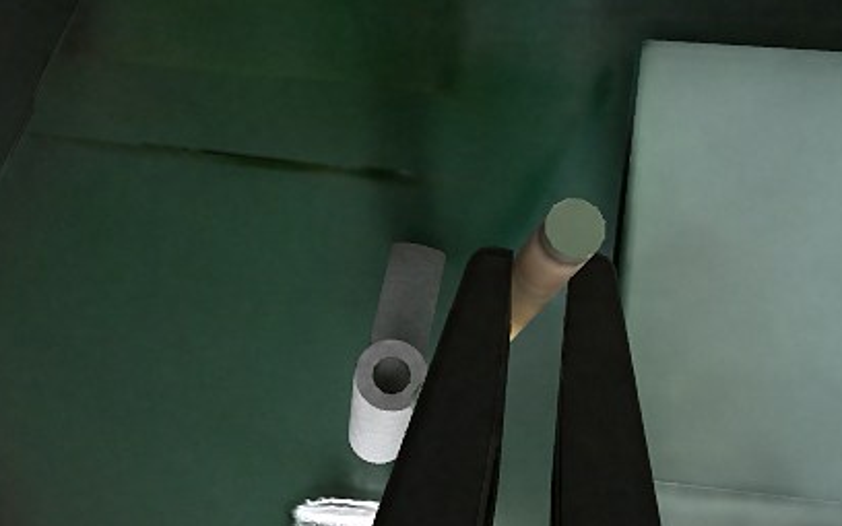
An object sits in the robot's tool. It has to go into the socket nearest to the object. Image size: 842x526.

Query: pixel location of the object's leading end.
(427, 403)
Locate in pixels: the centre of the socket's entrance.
(391, 375)
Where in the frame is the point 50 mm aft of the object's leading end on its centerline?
(494, 323)
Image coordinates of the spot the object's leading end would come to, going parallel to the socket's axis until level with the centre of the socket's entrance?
(420, 419)
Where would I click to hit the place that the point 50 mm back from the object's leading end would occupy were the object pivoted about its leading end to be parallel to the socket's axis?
(463, 306)
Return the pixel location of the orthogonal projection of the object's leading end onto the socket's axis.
(395, 356)
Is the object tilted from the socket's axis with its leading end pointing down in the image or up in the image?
Up
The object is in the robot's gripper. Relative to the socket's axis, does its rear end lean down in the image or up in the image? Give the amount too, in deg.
Down, 2 deg
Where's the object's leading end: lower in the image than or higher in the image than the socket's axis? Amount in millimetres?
Lower, 7 mm
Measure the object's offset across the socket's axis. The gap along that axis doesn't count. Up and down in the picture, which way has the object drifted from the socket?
Down
